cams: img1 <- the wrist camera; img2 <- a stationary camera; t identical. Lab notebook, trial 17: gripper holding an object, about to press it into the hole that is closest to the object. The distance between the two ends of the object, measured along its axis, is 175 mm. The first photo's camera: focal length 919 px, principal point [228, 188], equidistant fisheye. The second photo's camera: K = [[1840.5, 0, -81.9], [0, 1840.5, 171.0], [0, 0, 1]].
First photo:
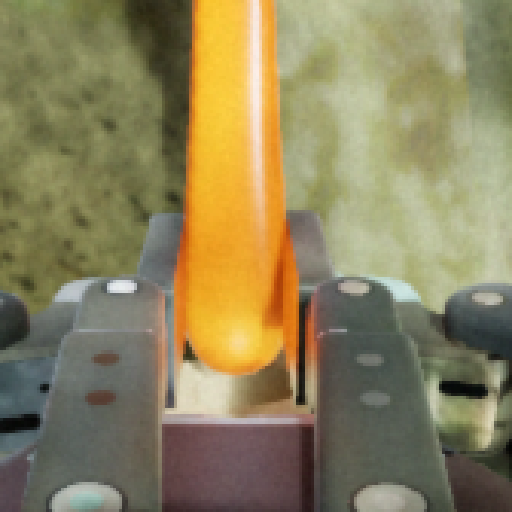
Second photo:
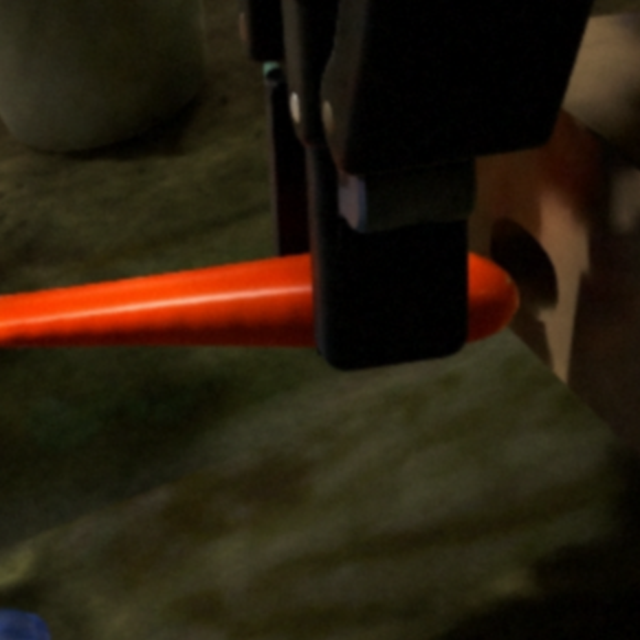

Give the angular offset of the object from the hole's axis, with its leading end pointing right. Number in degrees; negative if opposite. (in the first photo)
-5.0

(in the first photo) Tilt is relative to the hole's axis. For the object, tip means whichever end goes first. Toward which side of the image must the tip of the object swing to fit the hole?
Right

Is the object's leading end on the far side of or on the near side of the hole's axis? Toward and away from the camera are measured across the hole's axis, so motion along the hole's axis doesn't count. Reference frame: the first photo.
Far side

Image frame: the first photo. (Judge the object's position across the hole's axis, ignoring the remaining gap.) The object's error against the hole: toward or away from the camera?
Away

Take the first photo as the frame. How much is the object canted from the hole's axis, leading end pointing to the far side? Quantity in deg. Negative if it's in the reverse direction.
+2.1
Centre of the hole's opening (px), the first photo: [247, 387]
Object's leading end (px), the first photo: [237, 371]
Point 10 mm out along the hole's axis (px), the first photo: [241, 345]
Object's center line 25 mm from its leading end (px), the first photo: [233, 262]
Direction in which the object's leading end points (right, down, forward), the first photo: [0.03, 0.92, 0.40]
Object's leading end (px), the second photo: [514, 291]
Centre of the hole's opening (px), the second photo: [522, 267]
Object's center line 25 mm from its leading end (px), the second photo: [360, 300]
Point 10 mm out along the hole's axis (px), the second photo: [463, 275]
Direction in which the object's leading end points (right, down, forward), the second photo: [1.00, -0.05, 0.08]
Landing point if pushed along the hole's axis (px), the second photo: [526, 290]
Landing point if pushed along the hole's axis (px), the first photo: [239, 379]

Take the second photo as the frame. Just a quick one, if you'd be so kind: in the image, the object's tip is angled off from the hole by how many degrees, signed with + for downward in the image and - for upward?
+4.1°
